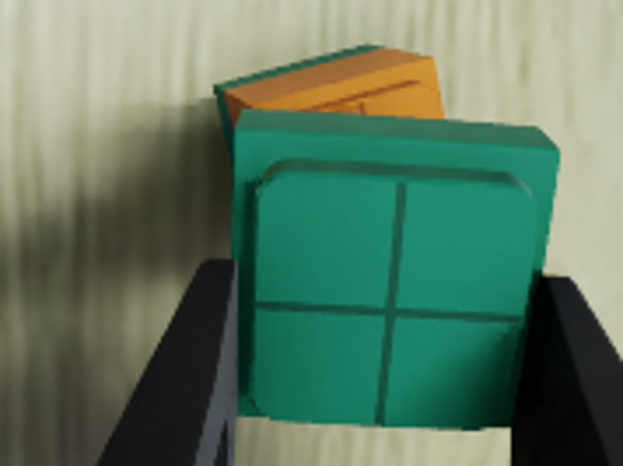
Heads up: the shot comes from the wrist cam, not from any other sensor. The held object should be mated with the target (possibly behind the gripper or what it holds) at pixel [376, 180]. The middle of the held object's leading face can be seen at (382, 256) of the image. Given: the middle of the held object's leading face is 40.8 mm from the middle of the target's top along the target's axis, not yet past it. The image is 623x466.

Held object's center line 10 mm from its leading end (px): (388, 293)
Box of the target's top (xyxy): [278, 78, 462, 282]
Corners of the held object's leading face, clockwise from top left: (241, 107), (540, 126), (501, 387), (236, 374)
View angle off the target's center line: 26 degrees
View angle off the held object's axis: 22 degrees
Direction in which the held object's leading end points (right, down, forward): [0.06, -0.44, 0.90]
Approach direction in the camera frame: [-0.27, -0.36, 0.89]
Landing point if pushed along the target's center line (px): (278, 175)
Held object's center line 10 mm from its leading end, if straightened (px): (420, 286)

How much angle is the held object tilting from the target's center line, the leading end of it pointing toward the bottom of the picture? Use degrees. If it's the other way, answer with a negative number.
-4

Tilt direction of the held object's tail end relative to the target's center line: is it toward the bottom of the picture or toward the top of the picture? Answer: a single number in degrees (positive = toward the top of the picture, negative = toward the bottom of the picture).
-4

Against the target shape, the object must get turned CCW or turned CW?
CCW

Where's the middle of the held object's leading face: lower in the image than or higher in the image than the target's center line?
Higher

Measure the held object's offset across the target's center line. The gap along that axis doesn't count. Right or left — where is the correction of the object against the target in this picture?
Right

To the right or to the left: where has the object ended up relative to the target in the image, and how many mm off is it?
To the left, 16.0 mm
